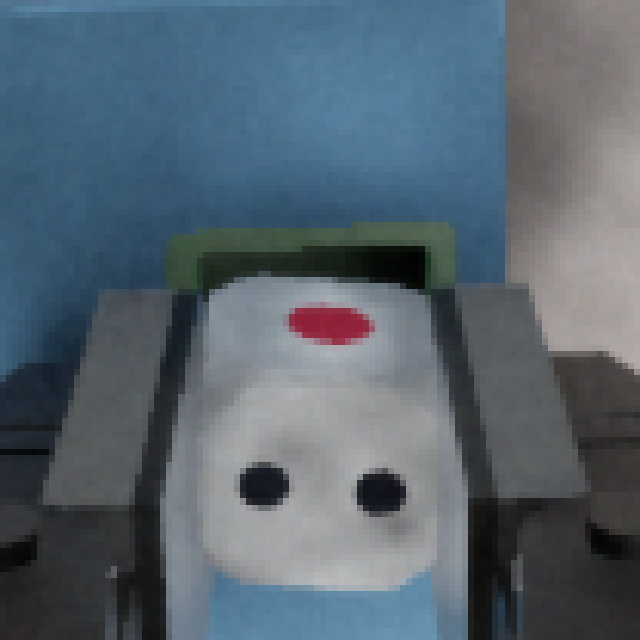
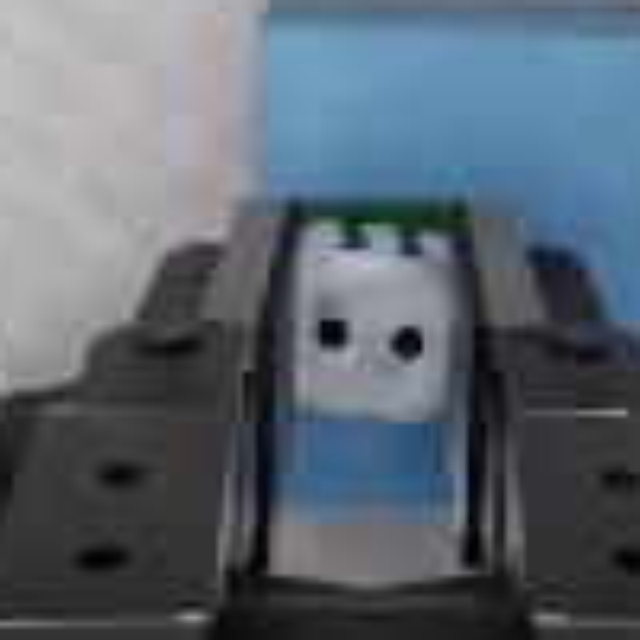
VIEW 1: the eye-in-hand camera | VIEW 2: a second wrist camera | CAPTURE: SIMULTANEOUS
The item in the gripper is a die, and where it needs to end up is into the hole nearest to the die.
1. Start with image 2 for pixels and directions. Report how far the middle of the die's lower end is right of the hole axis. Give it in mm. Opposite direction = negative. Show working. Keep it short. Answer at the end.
Leading end at (373, 296), hole at (375, 286)
Gap along the axis ≈ 3.2 mm
Pushed straight in, it lands at (374, 286)
Its miss has a component of 1.0 px left
Scale that way ≈ 8.91 px/mm
Offset = 1.0 / 8.91 = 0.1 mm
Answer: -0.1

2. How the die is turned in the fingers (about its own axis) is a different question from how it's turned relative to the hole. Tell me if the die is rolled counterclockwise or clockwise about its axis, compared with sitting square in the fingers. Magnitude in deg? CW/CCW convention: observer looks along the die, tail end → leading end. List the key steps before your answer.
Across its leading end, its midline runs from (300, 287) to (446, 305)
Square in the fingers, that would run from (299, 295) to (447, 297)
So it's rolled about 6° clockwise
Answer: clockwise, 6°

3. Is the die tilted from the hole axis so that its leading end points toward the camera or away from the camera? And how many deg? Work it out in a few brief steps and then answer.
If it were straight, the die would be seen about 21° from end-on
It's seen about 16° from end-on
Its tail end leans 21 - 16 = 5° toward the camera, so its leading end points away from the camera
Answer: away, 5°

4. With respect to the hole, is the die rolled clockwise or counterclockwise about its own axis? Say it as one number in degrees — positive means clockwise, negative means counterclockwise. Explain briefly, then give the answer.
Across its leading end, its midline runs from (300, 287) to (446, 305)
Matched to the hole, that would run from (299, 296) to (447, 296)
So it's rolled about 6° clockwise
Answer: +6
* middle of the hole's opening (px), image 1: (316, 360)
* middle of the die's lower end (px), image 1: (318, 378)
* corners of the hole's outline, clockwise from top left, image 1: (190, 253), (432, 244), (436, 463), (203, 473)
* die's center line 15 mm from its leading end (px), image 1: (322, 487)
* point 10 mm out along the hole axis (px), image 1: (318, 416)
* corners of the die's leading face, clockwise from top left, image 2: (309, 215), (456, 232), (436, 377), (290, 360)
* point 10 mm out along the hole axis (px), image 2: (372, 320)
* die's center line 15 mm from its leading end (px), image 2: (370, 337)
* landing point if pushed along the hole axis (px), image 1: (317, 361)
